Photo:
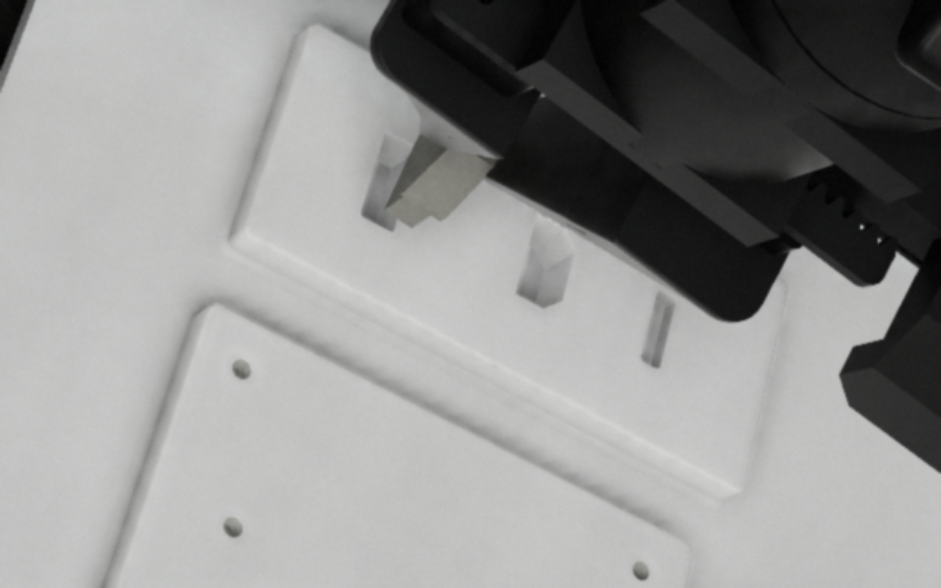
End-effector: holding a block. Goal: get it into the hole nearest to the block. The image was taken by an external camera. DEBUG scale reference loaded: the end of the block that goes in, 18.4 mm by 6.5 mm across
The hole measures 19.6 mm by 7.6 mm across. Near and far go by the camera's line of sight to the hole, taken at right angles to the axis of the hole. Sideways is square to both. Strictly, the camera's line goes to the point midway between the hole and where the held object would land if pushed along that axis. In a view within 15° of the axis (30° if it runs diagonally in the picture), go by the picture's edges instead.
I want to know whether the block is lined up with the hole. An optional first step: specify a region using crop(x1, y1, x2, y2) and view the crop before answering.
crop(270, 100, 510, 340)
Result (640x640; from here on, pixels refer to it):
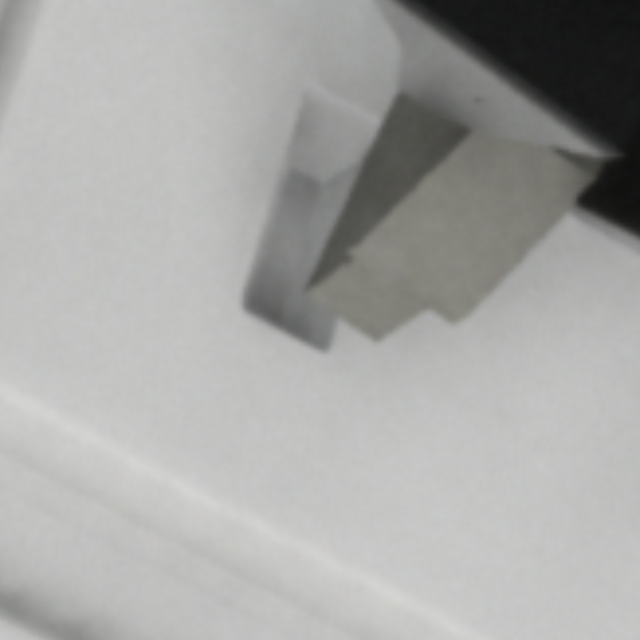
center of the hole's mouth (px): (319,217)
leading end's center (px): (386,218)
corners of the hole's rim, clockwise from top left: (309,83), (396,130), (329,354), (240,306)
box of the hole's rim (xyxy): [240, 83, 396, 354]
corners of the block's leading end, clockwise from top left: (395,95), (467,145), (377,343), (303,293)
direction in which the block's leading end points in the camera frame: [-0.51, 0.31, 0.81]
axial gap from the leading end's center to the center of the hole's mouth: 9.2 mm
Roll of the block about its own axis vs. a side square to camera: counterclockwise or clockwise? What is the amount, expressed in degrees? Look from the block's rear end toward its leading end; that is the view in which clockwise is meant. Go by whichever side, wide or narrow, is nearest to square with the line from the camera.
counterclockwise, 26 degrees
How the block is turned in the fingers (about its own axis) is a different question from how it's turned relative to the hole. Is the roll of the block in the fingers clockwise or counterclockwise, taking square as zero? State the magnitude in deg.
counterclockwise, 1 degree
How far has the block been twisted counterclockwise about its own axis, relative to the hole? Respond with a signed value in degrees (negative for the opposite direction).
-7
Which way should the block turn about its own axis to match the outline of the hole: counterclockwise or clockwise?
counterclockwise
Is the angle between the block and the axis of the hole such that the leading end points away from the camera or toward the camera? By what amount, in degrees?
away, 1 degree
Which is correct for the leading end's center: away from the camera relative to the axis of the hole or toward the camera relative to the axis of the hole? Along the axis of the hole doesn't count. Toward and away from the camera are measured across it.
toward
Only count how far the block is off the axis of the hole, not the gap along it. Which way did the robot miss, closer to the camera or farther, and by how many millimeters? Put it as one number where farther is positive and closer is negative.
-2.1 mm
